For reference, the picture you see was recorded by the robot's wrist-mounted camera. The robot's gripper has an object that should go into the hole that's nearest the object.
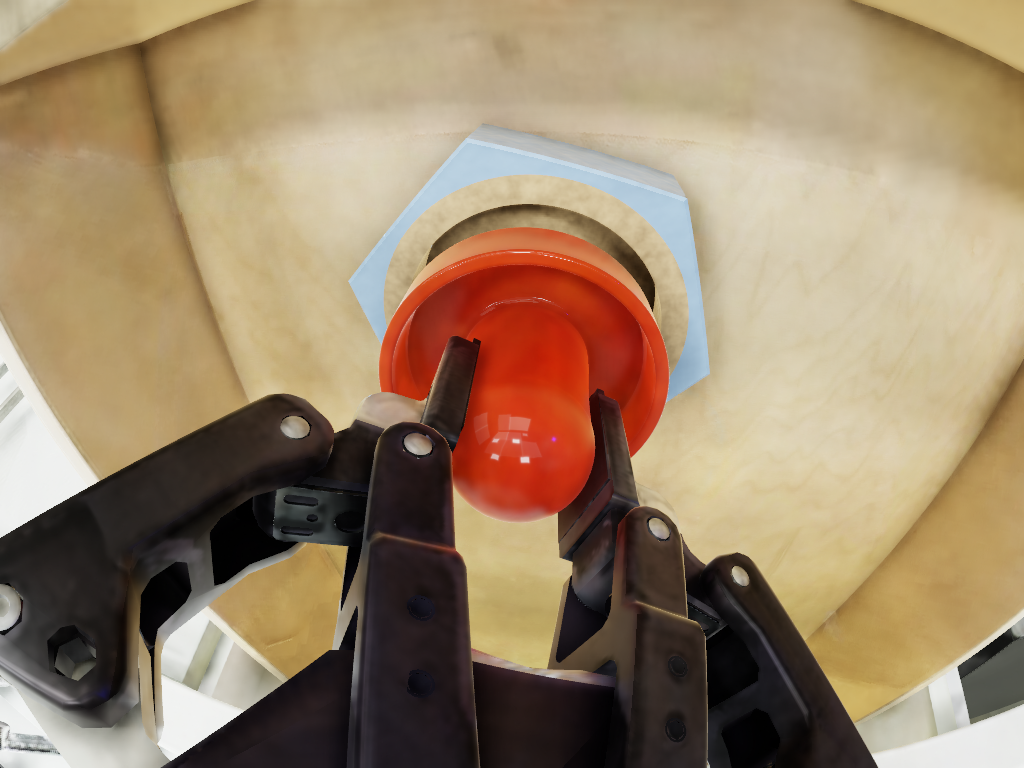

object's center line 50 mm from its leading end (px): (516, 477)
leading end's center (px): (525, 353)
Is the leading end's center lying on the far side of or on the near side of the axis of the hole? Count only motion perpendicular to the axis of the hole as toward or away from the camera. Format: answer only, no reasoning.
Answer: far side
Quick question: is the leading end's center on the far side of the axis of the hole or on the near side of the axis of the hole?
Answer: far side
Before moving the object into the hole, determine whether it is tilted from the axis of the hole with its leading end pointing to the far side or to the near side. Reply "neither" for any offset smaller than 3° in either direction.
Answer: far side
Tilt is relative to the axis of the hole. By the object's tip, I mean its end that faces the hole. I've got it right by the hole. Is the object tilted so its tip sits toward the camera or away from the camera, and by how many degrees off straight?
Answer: Tip away from the camera, 6°
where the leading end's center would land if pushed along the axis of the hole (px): (528, 335)
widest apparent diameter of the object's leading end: 259 px
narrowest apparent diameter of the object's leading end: 227 px
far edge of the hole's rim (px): (515, 418)
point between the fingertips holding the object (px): (524, 394)
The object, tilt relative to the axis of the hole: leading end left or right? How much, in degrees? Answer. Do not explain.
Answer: left, 3°
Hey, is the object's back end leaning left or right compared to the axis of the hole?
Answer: right
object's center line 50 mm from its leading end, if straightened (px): (499, 492)
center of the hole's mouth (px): (532, 326)
